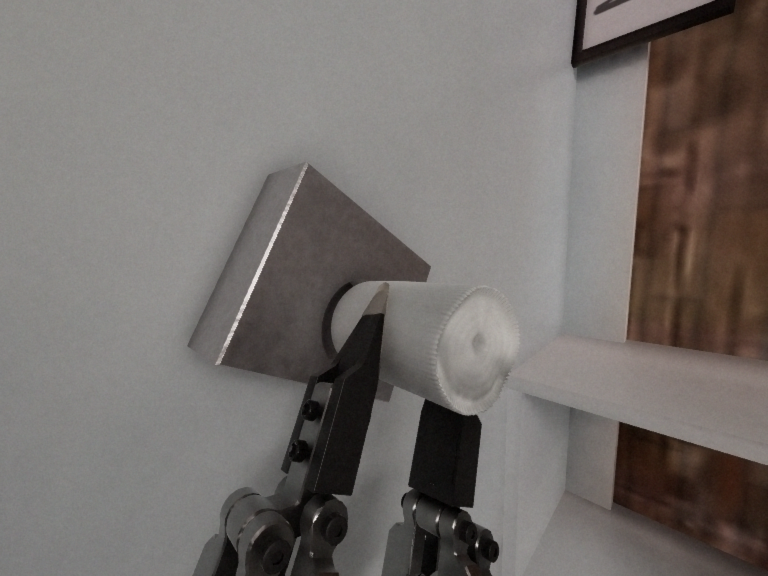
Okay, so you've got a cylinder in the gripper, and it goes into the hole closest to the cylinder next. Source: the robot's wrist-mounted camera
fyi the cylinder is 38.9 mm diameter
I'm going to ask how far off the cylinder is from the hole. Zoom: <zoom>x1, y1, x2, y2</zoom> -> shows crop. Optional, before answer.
<zoom>250, 90, 610, 450</zoom>
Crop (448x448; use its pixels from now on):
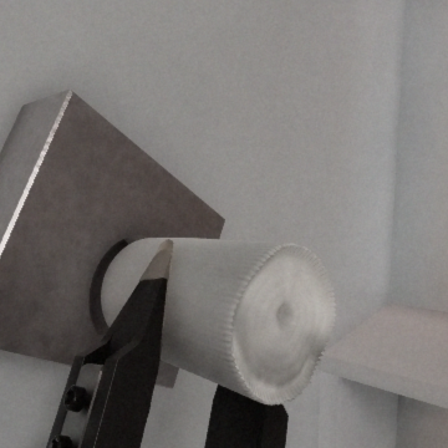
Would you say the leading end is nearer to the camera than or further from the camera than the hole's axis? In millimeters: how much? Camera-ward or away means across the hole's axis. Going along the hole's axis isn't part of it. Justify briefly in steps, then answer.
Leading end at (146, 291), hole at (135, 291)
Gap along the axis ≈ 5.0 mm
Pushed straight in, it lands at (137, 289)
Its miss has a component of 1.5 px further from the camera
Scale that way ≈ 1.98 px/mm
Offset = 1.5 / 1.98 = 0.8 mm
=> Further, 0.8 mm
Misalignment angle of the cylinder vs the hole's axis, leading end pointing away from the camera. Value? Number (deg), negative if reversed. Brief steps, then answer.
If it were straight, the cylinder would be seen about 45° from end-on
It's seen about 32° from end-on
Its tail end leans 45 - 32 = 13° nearer to the camera, so its leading end points further from the camera
=> 13
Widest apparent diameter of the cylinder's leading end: 106 px
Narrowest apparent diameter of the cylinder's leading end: 87 px
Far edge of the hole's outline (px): (171, 300)
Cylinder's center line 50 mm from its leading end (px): (248, 314)
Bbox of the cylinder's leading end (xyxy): [99, 239, 188, 343]
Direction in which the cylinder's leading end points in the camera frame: [-0.56, -0.02, 0.83]
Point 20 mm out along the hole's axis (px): (175, 301)
